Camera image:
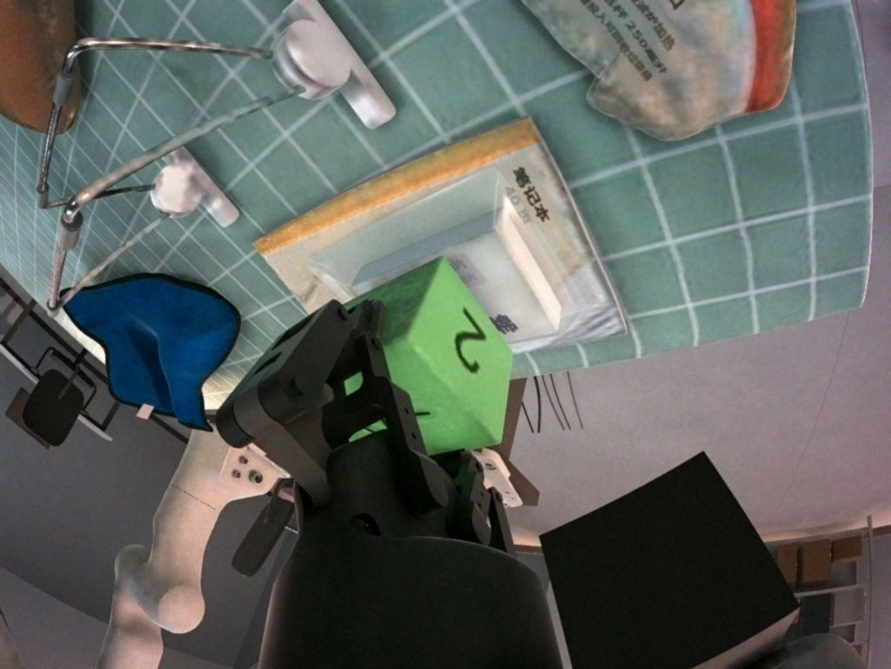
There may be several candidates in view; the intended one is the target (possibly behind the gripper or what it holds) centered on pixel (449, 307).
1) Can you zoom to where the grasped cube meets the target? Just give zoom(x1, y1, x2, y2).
zoom(210, 140, 640, 570)
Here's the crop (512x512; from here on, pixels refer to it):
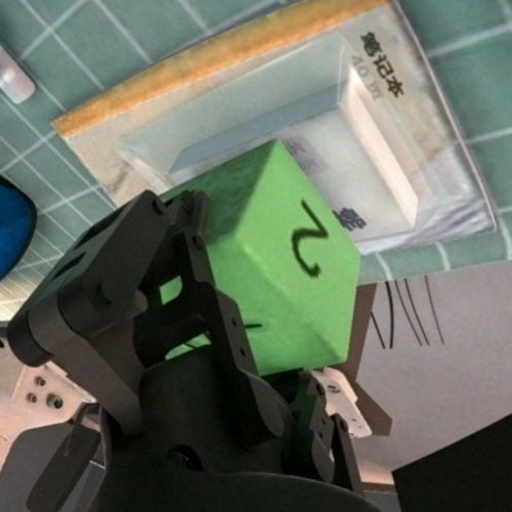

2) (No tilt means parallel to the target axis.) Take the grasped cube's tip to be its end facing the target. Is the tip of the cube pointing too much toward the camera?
No

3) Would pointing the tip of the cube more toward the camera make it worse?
No

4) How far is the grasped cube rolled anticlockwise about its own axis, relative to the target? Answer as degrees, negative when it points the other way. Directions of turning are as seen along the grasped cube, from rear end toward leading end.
-1.0

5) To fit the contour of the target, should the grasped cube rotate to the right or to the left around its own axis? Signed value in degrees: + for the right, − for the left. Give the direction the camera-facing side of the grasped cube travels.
-1.0

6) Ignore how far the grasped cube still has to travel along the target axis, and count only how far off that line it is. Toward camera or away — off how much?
6.1 mm away from the camera.

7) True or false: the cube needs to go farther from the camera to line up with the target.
False

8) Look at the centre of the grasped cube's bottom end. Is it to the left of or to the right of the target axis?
left

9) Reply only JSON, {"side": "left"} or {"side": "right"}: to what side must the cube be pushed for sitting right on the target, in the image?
{"side": "right"}

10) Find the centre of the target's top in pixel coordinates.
x=285, y=199

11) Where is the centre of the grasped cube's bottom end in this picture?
x=255, y=224

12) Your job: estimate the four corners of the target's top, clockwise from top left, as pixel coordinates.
x=154, y=172, x=341, y=95, x=429, y=230, x=249, y=266

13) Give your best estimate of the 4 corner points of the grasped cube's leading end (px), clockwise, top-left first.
x=153, y=196, x=284, y=132, x=360, y=252, x=233, y=294

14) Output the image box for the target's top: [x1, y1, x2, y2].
[154, 95, 429, 266]

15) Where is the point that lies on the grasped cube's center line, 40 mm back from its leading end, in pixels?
x=232, y=284

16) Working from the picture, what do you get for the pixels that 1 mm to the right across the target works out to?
2.1

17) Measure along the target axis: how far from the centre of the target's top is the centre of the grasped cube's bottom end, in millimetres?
15.0 mm

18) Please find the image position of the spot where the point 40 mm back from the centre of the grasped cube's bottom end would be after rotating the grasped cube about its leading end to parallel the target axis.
x=226, y=296

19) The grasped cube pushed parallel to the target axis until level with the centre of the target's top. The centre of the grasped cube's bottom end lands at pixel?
x=265, y=200

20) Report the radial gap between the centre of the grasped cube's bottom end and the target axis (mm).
10.6 mm
